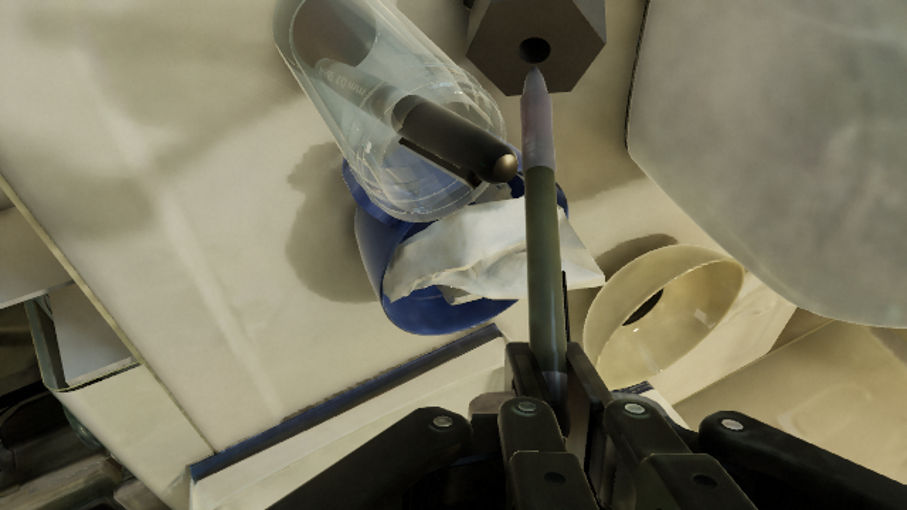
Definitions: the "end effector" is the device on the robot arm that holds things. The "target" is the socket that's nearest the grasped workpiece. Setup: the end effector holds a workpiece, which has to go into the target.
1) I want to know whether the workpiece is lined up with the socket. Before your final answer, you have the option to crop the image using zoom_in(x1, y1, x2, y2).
zoom_in(460, 0, 650, 190)
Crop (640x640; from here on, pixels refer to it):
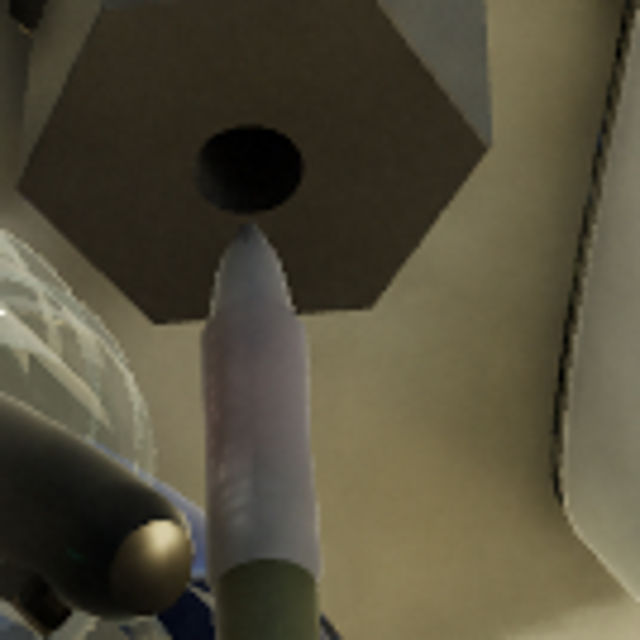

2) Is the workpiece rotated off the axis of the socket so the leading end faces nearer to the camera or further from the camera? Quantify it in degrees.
0 degrees

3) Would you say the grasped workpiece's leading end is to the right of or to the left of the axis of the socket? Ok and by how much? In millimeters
0 mm

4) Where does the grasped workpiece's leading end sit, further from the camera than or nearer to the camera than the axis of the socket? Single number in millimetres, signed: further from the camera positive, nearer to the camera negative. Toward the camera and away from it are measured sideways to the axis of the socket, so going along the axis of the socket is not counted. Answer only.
-7

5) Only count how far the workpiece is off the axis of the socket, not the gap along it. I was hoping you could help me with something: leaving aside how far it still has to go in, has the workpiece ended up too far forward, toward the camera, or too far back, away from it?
forward

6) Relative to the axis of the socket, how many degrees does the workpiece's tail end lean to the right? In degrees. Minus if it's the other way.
3
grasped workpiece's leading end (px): (247, 231)
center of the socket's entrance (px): (247, 171)
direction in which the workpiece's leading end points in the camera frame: [0.03, -0.88, 0.48]
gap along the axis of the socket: 17 mm
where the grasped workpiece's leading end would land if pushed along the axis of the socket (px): (250, 122)
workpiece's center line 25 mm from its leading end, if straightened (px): (241, 407)
